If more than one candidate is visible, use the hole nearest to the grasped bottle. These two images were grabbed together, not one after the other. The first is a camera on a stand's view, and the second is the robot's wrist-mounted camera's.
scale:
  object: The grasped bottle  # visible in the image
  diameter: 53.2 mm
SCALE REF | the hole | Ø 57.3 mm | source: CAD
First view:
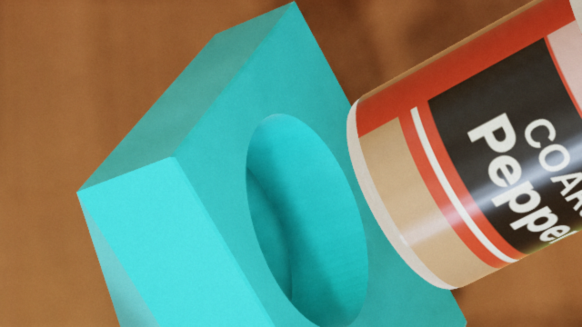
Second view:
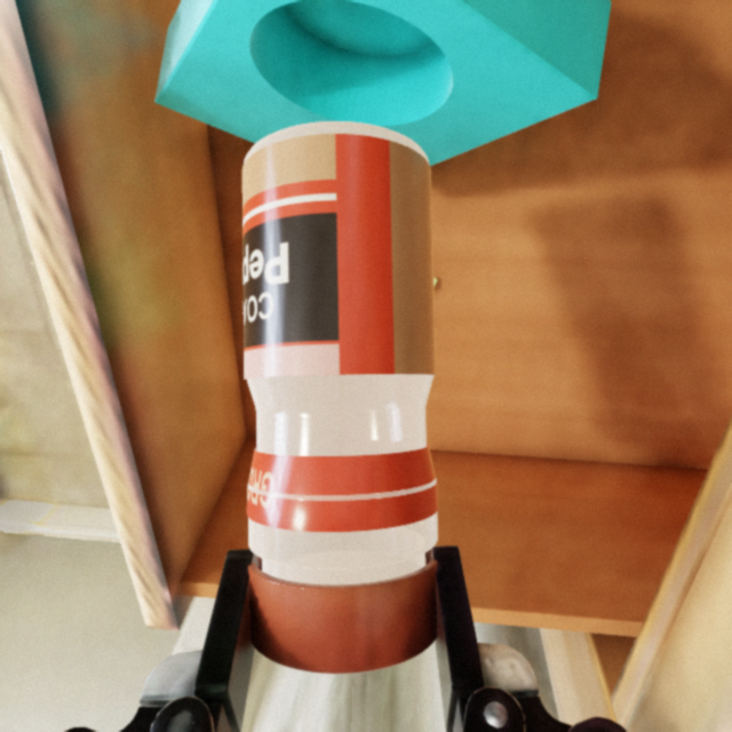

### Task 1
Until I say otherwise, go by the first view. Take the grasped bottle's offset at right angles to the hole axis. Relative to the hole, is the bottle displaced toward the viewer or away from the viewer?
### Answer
Away from the viewer
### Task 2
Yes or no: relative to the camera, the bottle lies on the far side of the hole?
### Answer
Yes
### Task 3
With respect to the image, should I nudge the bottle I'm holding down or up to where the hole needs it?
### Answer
up
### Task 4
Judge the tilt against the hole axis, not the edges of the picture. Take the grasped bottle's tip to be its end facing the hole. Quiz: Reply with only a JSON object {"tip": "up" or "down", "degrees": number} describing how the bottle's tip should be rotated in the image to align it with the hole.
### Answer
{"tip": "up", "degrees": 9}
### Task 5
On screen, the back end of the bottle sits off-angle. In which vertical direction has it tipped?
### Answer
Up
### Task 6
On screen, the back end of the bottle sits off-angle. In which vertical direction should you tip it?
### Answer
Down
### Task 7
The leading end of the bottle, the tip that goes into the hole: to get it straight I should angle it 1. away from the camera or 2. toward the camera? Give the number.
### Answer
1
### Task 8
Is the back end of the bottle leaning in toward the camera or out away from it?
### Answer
away
